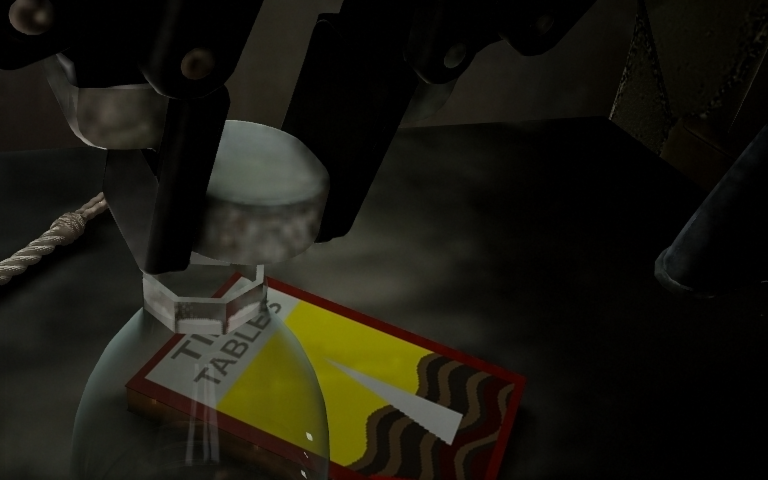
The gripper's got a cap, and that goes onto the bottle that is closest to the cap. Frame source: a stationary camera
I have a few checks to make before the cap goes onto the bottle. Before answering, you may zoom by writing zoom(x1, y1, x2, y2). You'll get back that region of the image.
zoom(60, 100, 360, 400)
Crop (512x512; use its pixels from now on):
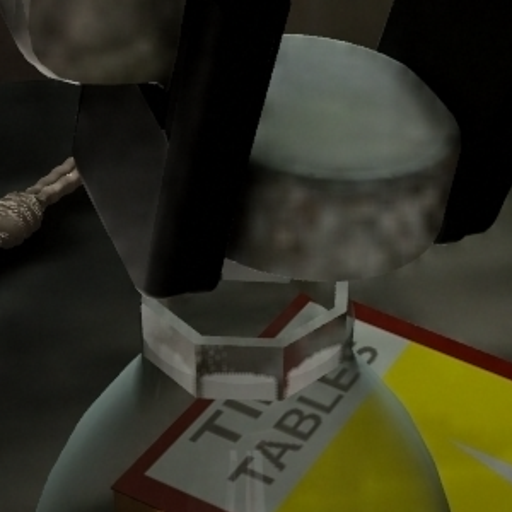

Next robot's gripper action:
Tilt the cap's top 5.6 degrees left, pivoting on its bottom. Shift the cap 5.9 mm left and 5.4 mm to the far side. Then guide it straight on.
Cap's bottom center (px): (306, 194)
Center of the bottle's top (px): (249, 279)
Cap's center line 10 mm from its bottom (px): (320, 116)
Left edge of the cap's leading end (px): (162, 178)
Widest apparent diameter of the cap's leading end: 282 px
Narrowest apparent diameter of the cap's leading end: 160 px
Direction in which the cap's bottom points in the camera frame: [-0.26, 0.78, 0.57]
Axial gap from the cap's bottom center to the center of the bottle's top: 16.2 mm
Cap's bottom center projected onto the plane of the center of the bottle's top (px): (301, 310)
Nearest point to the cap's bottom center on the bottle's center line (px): (251, 164)
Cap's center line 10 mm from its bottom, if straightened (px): (310, 114)
